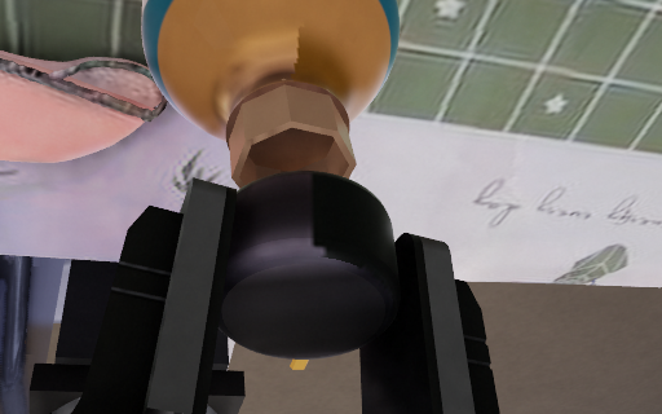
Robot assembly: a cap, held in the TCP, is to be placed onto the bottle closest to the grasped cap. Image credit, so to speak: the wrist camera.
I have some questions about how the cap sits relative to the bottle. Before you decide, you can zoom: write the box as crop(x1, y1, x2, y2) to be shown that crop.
crop(120, 60, 470, 410)
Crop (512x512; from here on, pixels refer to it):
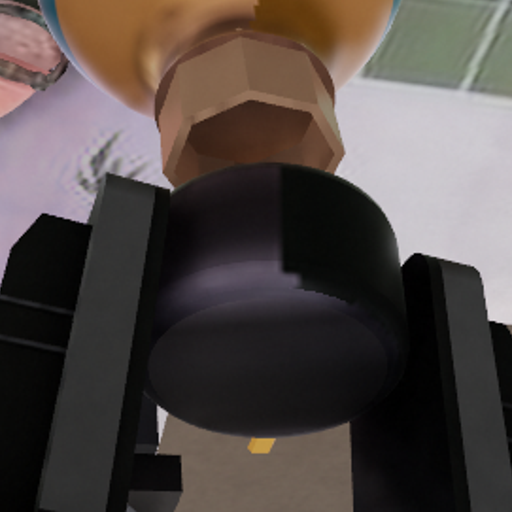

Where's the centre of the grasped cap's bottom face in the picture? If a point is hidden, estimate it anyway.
(268, 246)

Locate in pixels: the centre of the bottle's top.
(253, 163)

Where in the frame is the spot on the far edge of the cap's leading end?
(280, 323)

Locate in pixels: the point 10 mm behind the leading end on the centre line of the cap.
(268, 314)

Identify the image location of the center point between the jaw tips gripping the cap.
(267, 312)

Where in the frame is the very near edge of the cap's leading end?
(254, 153)

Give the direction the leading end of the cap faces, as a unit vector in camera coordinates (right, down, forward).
[-0.03, -0.72, 0.69]

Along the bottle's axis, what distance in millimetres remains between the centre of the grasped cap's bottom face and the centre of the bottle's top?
20.0 mm

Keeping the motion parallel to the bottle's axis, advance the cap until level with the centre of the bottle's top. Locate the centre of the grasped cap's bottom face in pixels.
(250, 134)

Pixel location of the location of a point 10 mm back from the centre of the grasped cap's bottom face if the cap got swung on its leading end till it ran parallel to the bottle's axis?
(278, 313)

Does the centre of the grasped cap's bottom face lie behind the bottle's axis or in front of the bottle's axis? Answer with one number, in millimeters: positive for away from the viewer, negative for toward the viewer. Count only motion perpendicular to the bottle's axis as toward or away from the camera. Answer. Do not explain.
-5.1

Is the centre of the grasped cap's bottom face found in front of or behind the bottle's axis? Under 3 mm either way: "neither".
In front

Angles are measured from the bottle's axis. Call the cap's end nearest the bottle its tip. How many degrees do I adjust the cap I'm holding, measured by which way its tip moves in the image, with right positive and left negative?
-6°

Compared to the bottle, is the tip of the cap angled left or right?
Right.
